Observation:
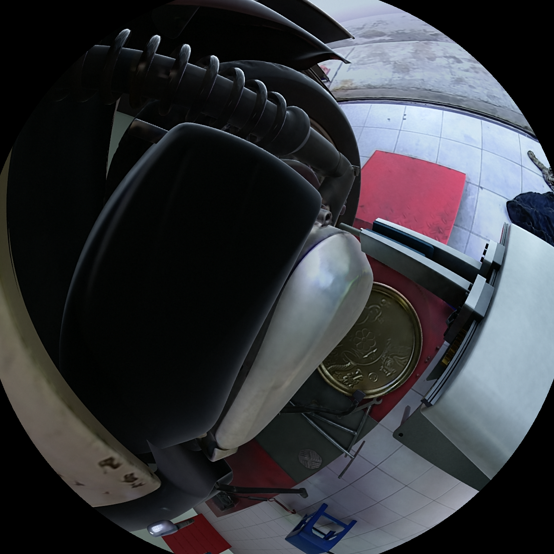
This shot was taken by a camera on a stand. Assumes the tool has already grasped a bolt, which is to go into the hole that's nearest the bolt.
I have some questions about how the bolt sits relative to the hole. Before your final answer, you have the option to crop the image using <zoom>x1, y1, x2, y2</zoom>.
<zoom>300, 180, 400, 280</zoom>
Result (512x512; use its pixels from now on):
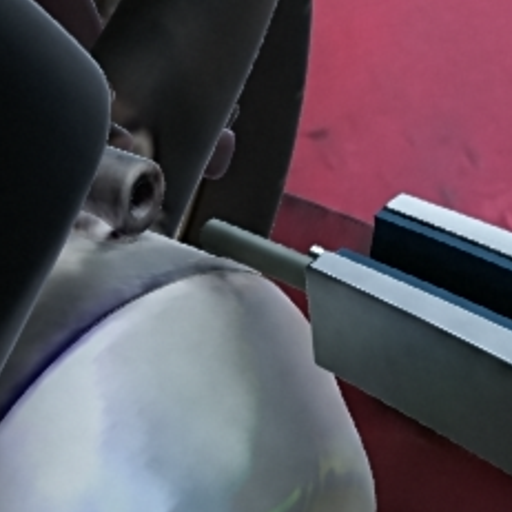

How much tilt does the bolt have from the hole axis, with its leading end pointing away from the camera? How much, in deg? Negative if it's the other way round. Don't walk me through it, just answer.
11

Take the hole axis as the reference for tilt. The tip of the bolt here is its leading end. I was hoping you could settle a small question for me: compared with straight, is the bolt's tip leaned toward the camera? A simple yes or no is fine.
No

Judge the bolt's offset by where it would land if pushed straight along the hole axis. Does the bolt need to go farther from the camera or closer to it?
Closer to the camera, by 8 mm.

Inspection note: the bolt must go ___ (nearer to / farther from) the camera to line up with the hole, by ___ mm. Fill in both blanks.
Nearer to, 8 mm

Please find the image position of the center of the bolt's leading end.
(209, 233)

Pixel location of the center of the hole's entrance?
(142, 199)

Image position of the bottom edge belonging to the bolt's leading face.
(203, 248)

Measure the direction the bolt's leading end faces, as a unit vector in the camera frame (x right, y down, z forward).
[-0.49, -0.46, 0.74]

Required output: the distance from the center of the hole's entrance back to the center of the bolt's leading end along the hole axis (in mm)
11 mm

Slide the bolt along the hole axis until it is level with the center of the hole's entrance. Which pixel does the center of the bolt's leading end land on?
(162, 215)

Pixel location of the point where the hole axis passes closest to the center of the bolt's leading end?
(190, 217)

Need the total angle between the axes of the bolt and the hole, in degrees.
11°
